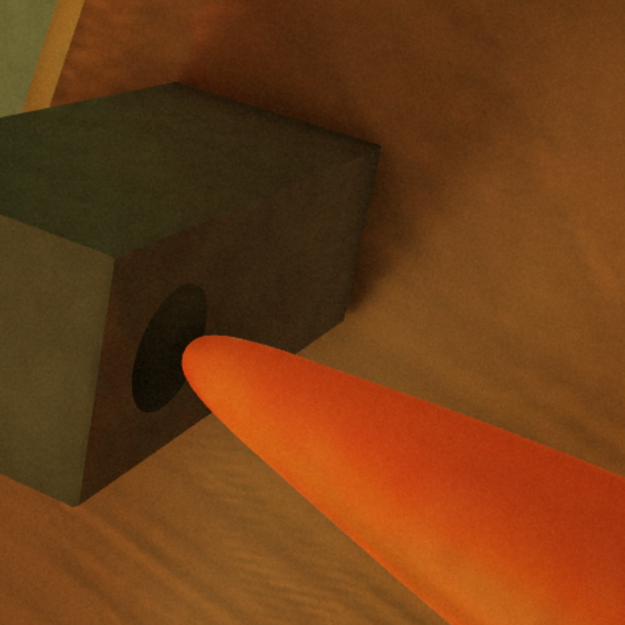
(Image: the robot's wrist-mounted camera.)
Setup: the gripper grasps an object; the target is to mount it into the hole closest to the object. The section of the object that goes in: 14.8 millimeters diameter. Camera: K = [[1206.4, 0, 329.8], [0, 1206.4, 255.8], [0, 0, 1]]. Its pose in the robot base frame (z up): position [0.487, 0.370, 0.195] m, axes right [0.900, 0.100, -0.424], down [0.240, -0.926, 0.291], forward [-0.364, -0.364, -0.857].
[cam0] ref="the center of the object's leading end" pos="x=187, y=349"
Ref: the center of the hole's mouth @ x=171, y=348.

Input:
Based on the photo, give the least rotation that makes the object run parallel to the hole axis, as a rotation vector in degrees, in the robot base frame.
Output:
[0, 3, 8]
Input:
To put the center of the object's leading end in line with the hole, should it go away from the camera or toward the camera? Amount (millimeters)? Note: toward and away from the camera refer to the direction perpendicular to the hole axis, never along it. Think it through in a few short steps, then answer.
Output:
Leading end at x=187, y=349, hole at x=171, y=348
Gap along the axis ≈ 7.1 mm
Pushed straight in, it lands at x=139, y=330
Its miss has a component of 36.0 px toward the camera
Scale that way ≈ 3.34 px/mm
Offset = 36.0 / 3.34 = 10.8 mm
Final answer: 10.8 mm away
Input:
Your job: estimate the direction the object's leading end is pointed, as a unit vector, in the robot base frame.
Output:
[-0.98, 0.21, -0.06]
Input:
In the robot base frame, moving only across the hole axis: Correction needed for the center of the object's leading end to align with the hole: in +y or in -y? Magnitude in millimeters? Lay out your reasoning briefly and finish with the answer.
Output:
Move down in the image ≈ 0.6 mm, along [-0.07, -0.85, 0.52]
Move away from the camera ≈ 10.8 mm, along [-0.04, -0.52, -0.85]
y: 0.6 × -0.85 + 10.8 × -0.52 = -6.1 mm
Final answer: 6.1 mm -y
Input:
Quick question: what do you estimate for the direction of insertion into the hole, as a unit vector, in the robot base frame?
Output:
[-1.00, 0.08, 0.00]
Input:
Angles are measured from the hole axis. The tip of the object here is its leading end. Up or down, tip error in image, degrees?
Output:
Up 8°
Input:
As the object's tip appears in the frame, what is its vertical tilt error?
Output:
Tip tilted up
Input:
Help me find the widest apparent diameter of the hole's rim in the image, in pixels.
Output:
138
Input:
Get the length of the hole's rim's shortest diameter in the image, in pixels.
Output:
58
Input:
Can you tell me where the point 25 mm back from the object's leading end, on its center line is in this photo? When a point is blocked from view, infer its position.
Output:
x=354, y=448
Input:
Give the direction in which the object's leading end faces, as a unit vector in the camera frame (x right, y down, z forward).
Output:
[-0.83, -0.45, 0.33]
